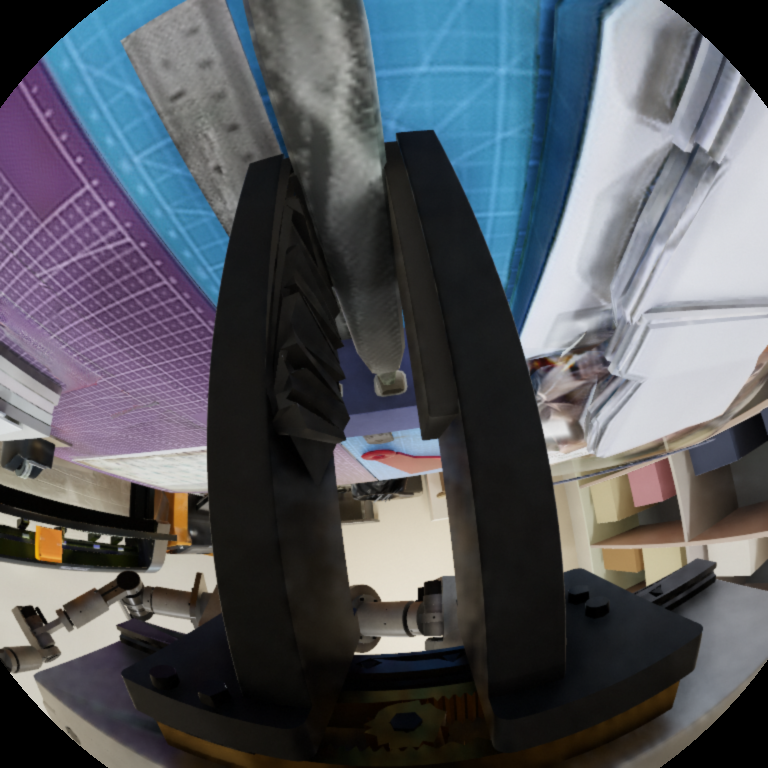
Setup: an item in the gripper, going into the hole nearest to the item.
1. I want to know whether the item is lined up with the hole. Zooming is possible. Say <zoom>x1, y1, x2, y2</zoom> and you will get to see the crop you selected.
<zoom>320, 290, 460, 430</zoom>
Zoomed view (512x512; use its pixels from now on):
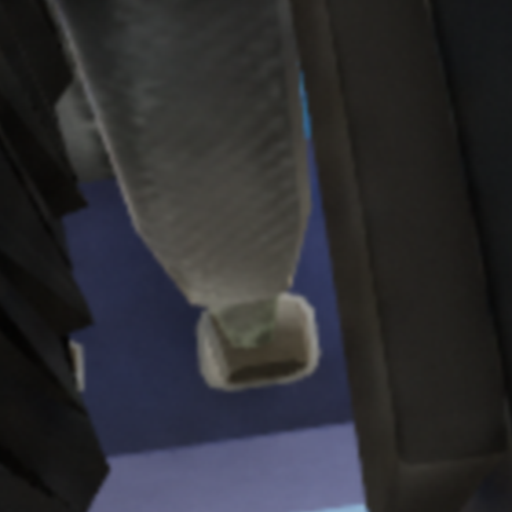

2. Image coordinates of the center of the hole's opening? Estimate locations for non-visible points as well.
(257, 341)

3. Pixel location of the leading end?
(253, 343)

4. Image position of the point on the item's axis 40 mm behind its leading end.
(201, 114)

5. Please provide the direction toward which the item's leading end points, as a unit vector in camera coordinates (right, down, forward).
[0.11, 0.41, 0.91]

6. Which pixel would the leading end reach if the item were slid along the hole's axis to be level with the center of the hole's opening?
(270, 405)

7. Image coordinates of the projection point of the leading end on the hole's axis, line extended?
(238, 273)

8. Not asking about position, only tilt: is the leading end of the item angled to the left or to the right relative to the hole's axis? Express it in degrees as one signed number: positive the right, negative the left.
-1

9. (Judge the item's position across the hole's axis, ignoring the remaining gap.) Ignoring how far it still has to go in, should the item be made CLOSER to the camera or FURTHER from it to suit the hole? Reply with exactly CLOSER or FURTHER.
FURTHER

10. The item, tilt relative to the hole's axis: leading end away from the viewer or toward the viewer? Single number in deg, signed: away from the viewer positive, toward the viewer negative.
1

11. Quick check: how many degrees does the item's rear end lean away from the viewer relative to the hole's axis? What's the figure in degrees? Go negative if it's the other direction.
-1
